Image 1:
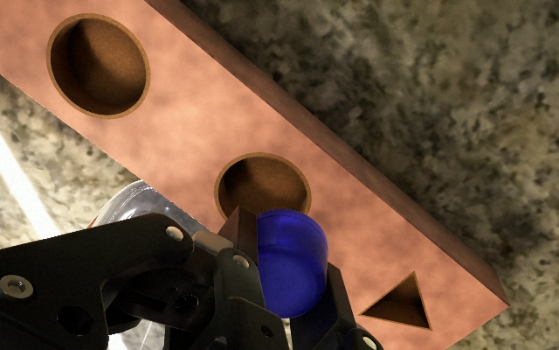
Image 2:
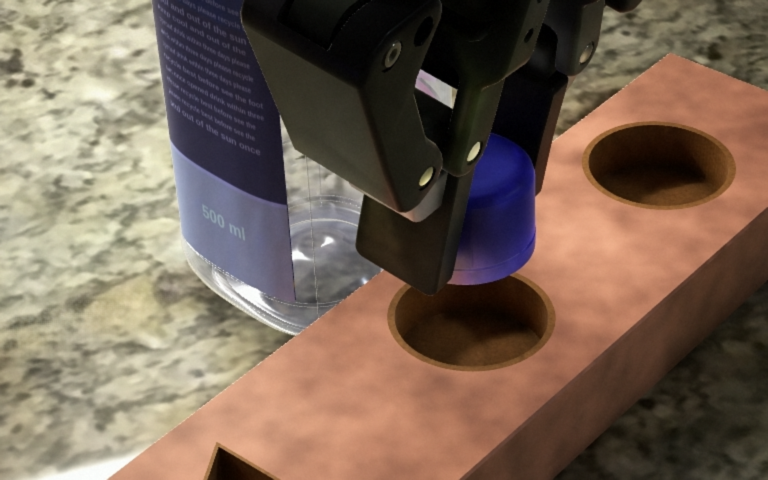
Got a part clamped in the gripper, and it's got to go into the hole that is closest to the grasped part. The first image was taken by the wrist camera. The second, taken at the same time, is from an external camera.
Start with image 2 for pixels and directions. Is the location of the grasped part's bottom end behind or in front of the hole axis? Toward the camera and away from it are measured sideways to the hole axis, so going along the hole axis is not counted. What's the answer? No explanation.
In front

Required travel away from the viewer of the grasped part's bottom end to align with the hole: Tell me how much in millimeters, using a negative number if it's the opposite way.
11.7
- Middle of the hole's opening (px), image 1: [262, 197]
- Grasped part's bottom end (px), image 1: [284, 246]
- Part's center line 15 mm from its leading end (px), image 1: [279, 273]
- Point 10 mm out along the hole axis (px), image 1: [258, 209]
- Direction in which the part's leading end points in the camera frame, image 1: [0.10, -0.45, 0.89]
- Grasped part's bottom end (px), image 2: [465, 242]
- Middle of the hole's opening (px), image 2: [471, 316]
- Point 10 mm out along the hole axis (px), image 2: [471, 282]
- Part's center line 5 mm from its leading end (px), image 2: [465, 224]
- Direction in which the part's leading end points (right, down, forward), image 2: [0.03, 0.80, 0.61]
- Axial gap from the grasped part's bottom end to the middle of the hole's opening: 30.8 mm
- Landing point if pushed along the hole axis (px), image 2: [464, 348]
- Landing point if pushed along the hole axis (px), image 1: [291, 202]

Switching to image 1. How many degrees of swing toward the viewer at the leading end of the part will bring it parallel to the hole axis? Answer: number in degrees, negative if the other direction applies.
-0.7
